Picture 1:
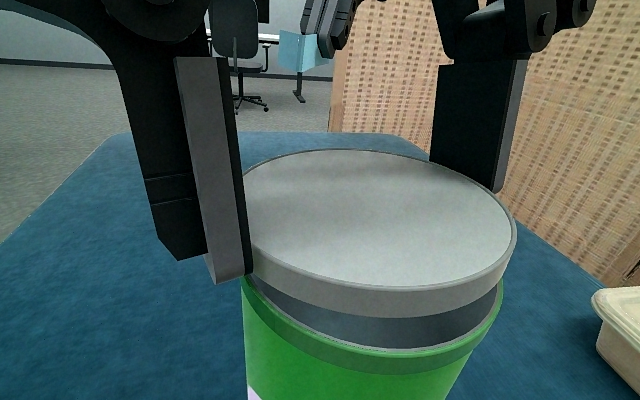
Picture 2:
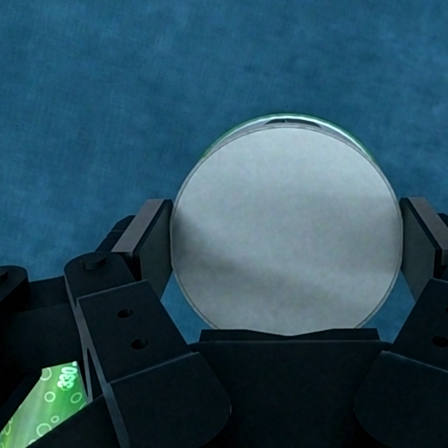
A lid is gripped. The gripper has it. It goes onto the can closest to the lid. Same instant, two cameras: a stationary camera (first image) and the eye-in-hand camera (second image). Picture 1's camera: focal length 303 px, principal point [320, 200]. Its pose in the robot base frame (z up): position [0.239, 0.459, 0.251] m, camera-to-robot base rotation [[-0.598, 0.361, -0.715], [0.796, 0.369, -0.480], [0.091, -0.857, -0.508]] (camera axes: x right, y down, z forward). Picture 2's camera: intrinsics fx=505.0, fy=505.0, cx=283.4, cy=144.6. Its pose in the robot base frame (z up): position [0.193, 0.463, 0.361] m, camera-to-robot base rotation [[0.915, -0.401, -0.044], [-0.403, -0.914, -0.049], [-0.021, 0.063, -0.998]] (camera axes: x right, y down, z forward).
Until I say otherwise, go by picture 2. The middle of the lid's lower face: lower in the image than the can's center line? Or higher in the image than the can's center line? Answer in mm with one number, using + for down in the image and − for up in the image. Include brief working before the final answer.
Leading end at [286, 235], can at [287, 219]
Gap along the axis ≈ 5.1 mm
Pushed straight on, it lands at [286, 231]
Its miss has a component of 11.5 px down in the image
Scale that way ≈ 3.11 px/mm
Offset = 11.5 / 3.11 = 3.7 mm
Answer: 3.7

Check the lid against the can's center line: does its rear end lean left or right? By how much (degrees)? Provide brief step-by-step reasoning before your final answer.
Leading end at [286, 235]
10 mm back along its center line: [286, 245]
If it were straight, that would be at [285, 243]
The difference has a component of 0.8 px right
At about 3.47 px/mm, that's 0.8 / 3.47 = 0.2 mm
Its rear end leans asin(0.2 / 10) = 1° that way, so its leading end points left
Answer: Right, 1°

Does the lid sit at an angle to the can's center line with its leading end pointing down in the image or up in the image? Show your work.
Leading end at [286, 235]
10 mm back along its center line: [286, 245]
If it were straight, that would be at [285, 243]
The difference has a component of 2.1 px down in the image
At about 3.42 px/mm, that's 2.1 / 3.42 = 0.6 mm
Its rear end leans asin(0.6 / 10) = 3° that way, so its leading end points up in the image
Answer: Up
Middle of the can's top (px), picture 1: [366, 236]
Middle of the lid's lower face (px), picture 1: [361, 213]
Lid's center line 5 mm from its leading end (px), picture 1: [363, 197]
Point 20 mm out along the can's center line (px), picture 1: [380, 168]
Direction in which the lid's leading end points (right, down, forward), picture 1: [-0.04, 0.88, 0.47]
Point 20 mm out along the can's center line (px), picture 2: [285, 235]
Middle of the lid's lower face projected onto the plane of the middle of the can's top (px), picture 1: [358, 228]
